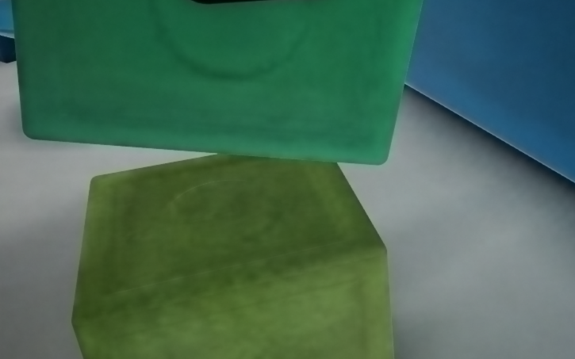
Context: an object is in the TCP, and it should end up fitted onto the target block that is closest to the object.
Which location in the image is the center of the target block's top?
(222, 206)
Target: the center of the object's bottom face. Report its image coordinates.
(226, 80)
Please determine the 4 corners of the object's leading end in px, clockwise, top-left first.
(100, 10), (355, 41), (388, 171), (20, 142)
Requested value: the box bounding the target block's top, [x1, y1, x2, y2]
[67, 132, 389, 320]
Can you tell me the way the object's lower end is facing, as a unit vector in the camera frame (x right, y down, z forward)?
[-0.19, 0.84, 0.51]
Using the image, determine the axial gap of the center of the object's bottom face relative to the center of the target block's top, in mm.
27.2 mm
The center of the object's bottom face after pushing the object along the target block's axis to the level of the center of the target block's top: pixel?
(247, 206)
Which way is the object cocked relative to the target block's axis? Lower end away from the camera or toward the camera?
Away
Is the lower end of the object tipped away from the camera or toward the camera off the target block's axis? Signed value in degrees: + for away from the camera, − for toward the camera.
8
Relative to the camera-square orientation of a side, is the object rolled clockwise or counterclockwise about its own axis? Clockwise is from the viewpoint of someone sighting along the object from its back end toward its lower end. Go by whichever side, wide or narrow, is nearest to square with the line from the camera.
Clockwise
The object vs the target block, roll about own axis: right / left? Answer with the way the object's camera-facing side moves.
Left
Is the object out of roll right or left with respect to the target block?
Left
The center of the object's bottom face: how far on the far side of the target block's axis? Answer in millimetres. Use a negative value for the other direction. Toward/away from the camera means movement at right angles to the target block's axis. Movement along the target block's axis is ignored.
-2.0
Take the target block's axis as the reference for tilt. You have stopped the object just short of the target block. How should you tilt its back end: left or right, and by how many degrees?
Left, 12°
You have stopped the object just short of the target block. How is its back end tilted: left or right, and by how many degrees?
Right, 12°
